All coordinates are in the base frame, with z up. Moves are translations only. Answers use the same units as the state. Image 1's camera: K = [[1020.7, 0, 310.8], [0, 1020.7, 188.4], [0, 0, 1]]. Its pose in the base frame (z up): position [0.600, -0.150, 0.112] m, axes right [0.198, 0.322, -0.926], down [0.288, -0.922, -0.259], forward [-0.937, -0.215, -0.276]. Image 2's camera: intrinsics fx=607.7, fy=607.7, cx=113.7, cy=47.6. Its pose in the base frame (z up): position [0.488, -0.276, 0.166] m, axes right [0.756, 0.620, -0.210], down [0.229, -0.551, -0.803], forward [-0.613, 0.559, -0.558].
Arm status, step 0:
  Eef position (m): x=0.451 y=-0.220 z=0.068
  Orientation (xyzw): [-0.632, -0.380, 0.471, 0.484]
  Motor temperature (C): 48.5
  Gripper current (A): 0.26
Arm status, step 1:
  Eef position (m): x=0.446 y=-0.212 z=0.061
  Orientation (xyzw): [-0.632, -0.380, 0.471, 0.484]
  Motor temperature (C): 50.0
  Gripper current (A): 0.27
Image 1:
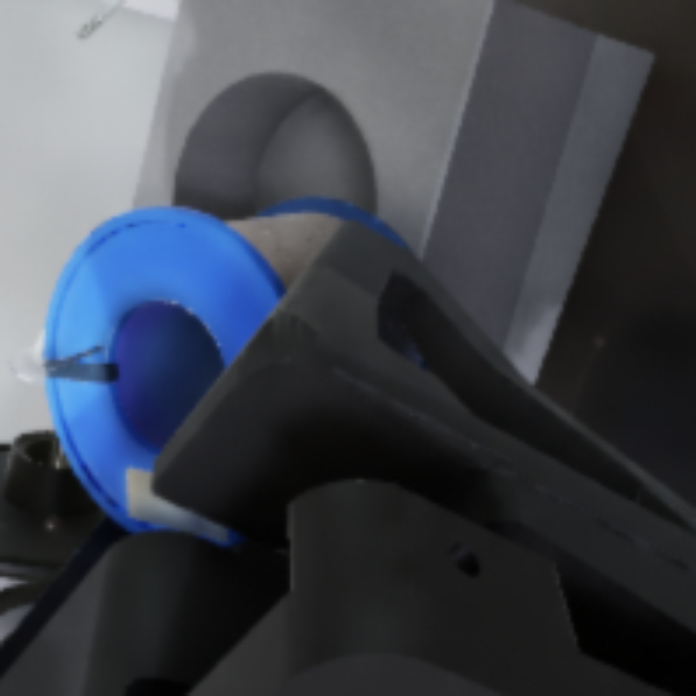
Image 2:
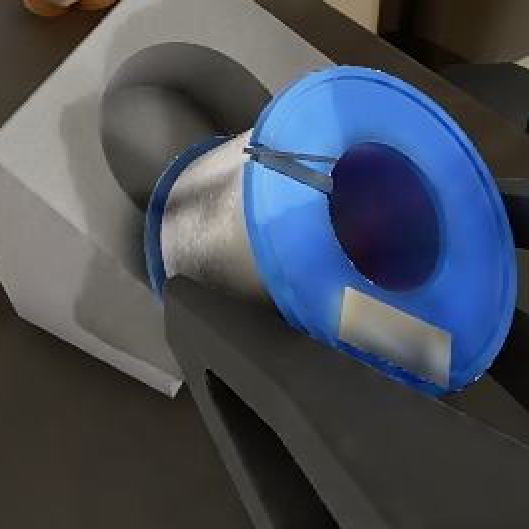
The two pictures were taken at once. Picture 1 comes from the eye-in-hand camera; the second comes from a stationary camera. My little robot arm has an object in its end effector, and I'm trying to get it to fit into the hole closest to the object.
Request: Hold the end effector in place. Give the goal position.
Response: x=0.446 y=-0.212 z=0.061
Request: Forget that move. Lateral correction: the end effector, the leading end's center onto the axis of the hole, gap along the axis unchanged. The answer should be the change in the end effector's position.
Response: x=-0.018 y=0.015 z=0.014
